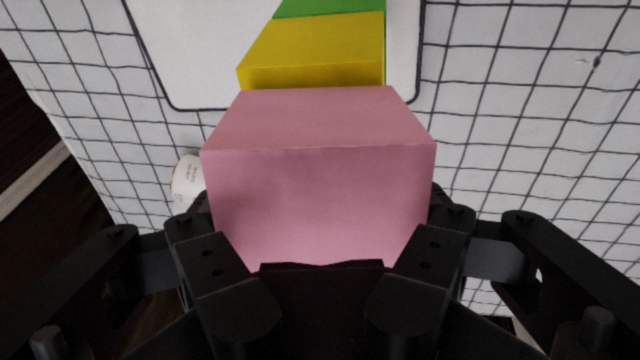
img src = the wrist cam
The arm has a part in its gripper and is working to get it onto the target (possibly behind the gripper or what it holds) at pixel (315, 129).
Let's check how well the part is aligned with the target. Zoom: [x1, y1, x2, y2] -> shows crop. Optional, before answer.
[140, 0, 490, 350]
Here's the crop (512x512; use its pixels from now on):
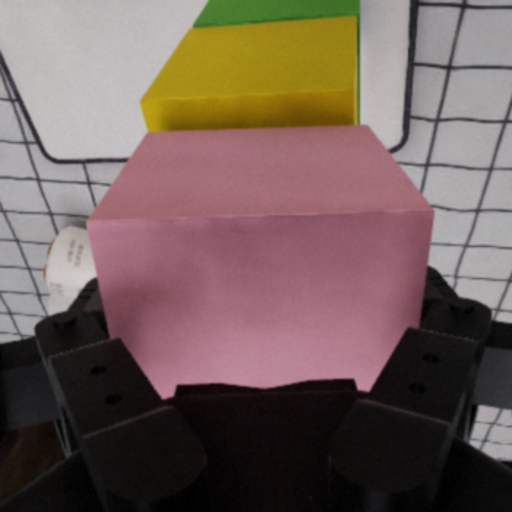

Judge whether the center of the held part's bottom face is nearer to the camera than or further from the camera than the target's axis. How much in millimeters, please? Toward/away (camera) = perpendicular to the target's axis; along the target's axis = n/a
Further, 5 mm

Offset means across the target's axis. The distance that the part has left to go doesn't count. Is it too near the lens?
No

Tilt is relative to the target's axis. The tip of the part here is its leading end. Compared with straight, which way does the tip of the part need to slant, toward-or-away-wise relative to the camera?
Toward the camera

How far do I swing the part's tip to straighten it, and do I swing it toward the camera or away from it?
16°, toward the camera

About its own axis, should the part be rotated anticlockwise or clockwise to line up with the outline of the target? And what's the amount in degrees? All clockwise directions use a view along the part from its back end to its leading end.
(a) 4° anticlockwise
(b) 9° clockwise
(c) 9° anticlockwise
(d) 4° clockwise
a

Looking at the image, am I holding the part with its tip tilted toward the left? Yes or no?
Yes

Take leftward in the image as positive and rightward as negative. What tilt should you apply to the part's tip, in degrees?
-6°
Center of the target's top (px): (256,188)
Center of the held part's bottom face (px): (261,229)
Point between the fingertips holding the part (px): (262,282)
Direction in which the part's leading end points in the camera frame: [-0.02, -0.47, 0.88]
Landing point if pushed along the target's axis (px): (267,202)
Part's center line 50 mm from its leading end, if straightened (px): (235,342)
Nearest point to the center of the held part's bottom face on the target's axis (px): (249,215)
